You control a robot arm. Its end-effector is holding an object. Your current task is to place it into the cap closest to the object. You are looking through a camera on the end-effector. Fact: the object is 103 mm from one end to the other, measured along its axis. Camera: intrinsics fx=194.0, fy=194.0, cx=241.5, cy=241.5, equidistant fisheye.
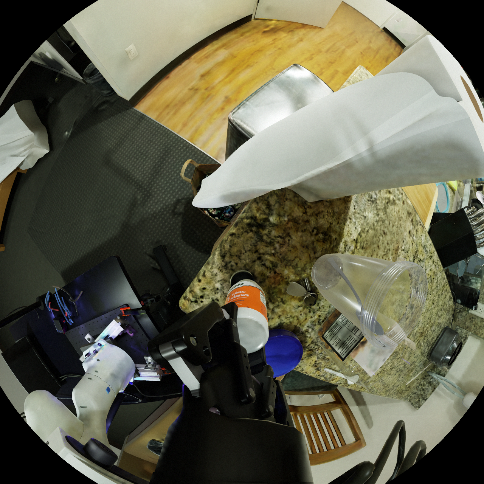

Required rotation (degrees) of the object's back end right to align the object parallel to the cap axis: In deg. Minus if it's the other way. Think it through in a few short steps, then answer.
Leading end at [246, 290]
50 mm back along its center line: [245, 308]
If it were straight, that would be at [252, 305]
The difference has a component of 7.9 px left
At about 0.84 px/mm, that's 7.9 / 0.84 = 9.4 mm
Its back end leans asin(9.4 / 50) = 11° that way, so its leading end points right
Final answer: 11

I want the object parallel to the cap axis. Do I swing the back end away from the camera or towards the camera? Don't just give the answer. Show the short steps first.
Leading end at [246, 290]
50 mm back along its center line: [245, 308]
If it were straight, that would be at [252, 305]
The difference has a component of 1.3 px away from the camera
At about 0.74 px/mm, that's 1.3 / 0.74 = 1.8 mm
Its back end leans asin(1.8 / 50) = 2° that way, so its leading end points towards the camera
Final answer: towards

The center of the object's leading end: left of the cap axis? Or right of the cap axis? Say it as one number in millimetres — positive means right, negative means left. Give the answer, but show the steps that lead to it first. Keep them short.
Leading end at [246, 290], cap at [242, 283]
Gap along the axis ≈ 36.6 mm
Pushed straight in, it lands at [243, 283]
Its miss has a component of 1.0 px right
Scale that way ≈ 0.62 px/mm
Offset = 1.0 / 0.62 = 1.6 mm
Final answer: 1.6

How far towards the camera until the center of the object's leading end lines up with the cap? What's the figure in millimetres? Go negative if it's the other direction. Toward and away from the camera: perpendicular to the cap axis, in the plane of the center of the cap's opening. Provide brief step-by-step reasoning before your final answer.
Leading end at [246, 290], cap at [242, 283]
Gap along the axis ≈ 36.6 mm
Pushed straight in, it lands at [243, 283]
Its miss has a component of 0.0 px towards the camera
Scale that way ≈ 0.58 px/mm
Offset = 0.0 / 0.58 = 0.0 mm
Final answer: 0.0

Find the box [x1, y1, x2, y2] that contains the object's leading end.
[234, 279, 259, 302]

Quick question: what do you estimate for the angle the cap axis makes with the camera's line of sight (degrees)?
19 degrees

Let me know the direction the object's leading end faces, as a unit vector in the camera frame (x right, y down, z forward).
[0.06, -0.20, 0.98]
